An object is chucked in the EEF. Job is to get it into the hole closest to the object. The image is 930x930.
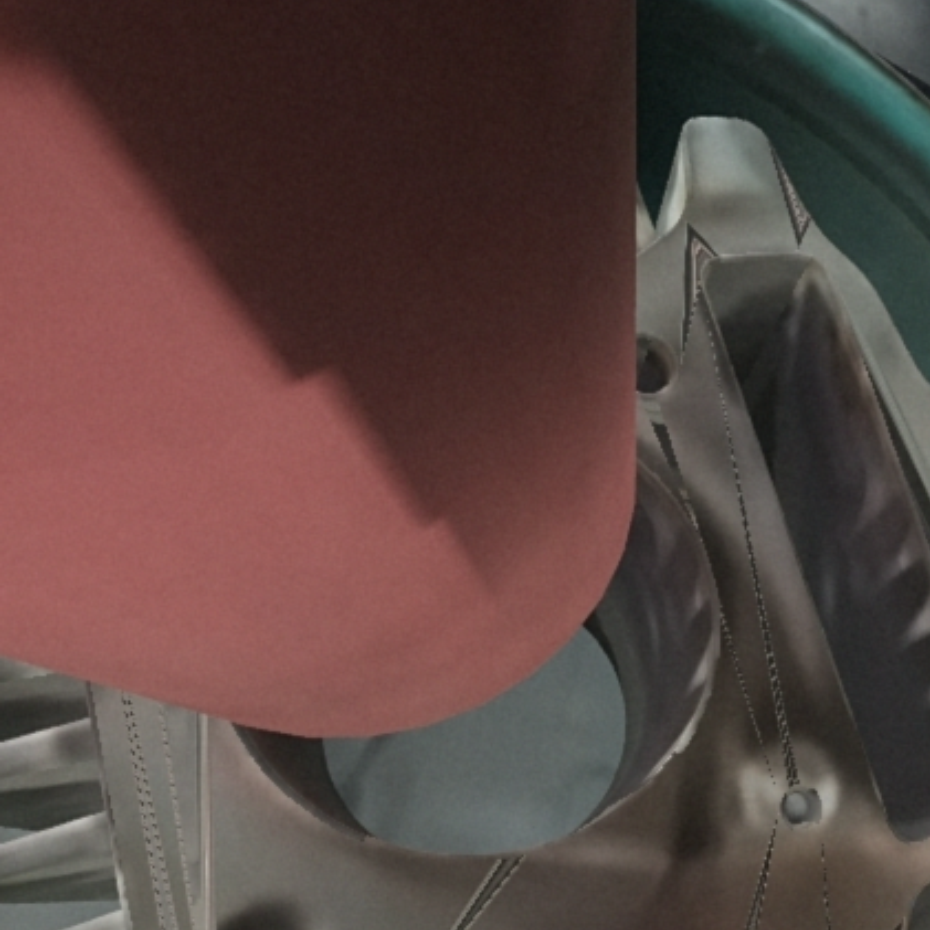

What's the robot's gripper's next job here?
Tilt the object's rear end 9° right, pivoting on its lower end. Move the object 9 mm right and 10 mm to the near side. Then push it straight in.
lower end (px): (359, 467)
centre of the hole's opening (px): (486, 616)
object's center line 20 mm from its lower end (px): (275, 355)
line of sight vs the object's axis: 25°
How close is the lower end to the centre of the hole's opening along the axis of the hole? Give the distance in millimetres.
Can't tell exactly from nearly end-on: roughly 14 to 26 mm. A look from the side would settle it.
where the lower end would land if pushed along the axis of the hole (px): (377, 532)
